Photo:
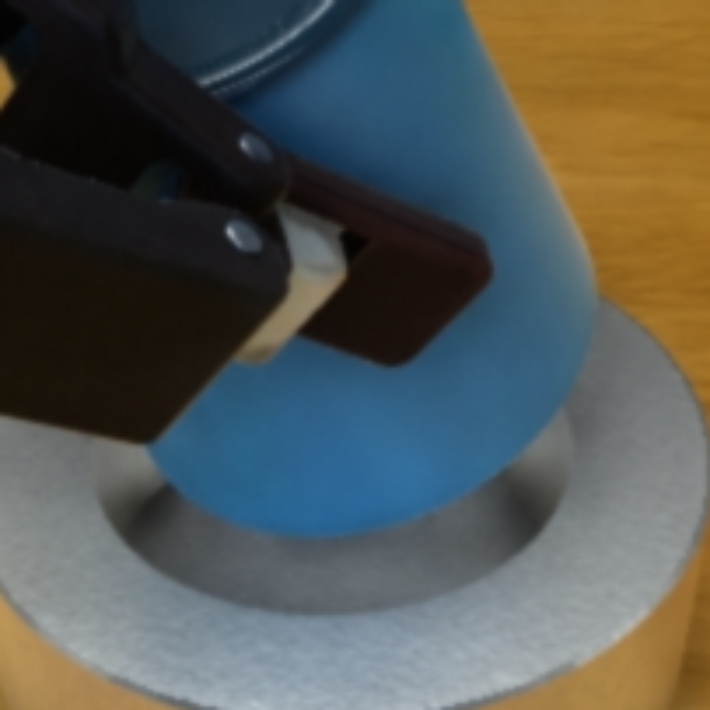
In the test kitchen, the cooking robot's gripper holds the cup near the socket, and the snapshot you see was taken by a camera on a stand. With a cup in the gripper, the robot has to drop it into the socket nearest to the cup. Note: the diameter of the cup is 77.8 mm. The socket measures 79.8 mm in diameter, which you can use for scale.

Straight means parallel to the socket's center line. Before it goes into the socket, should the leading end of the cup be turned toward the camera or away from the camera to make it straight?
toward
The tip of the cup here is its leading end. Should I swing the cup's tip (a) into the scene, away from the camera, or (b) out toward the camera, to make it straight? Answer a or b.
b
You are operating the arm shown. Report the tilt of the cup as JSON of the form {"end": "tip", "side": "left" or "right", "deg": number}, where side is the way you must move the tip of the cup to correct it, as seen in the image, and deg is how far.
{"end": "tip", "side": "left", "deg": 15}
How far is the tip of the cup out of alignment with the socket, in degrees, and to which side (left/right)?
15 degrees, right
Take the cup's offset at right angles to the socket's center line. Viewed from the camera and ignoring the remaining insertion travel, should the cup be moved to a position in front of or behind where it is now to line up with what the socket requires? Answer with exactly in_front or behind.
in_front
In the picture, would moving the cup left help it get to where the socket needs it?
Yes
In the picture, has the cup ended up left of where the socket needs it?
No
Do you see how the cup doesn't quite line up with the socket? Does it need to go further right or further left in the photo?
It needs to go further left.
